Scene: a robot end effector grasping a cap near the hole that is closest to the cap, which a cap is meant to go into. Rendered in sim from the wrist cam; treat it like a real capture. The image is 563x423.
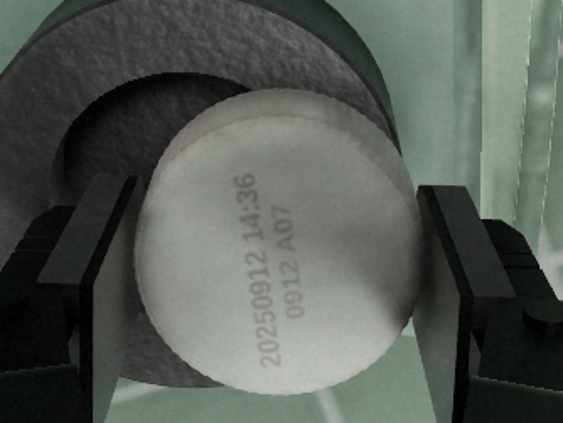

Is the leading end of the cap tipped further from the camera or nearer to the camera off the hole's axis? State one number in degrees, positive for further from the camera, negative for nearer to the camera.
6
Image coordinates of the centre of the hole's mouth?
(185, 200)
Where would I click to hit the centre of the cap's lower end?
(281, 218)
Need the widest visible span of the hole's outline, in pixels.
275
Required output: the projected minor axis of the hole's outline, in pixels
246
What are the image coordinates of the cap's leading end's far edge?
(262, 342)
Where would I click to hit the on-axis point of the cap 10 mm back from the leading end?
(280, 246)
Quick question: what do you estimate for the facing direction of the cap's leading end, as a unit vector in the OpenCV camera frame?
[0.01, -0.15, 0.99]
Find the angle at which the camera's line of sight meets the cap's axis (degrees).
23
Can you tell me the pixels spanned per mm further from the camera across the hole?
5.8
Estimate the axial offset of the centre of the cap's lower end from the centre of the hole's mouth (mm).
3.1
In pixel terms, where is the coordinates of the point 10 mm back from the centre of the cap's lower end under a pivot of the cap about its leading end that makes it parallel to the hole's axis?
(279, 253)
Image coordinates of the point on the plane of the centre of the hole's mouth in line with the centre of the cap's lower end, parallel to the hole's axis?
(282, 208)
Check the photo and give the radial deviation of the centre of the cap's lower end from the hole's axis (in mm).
15.1
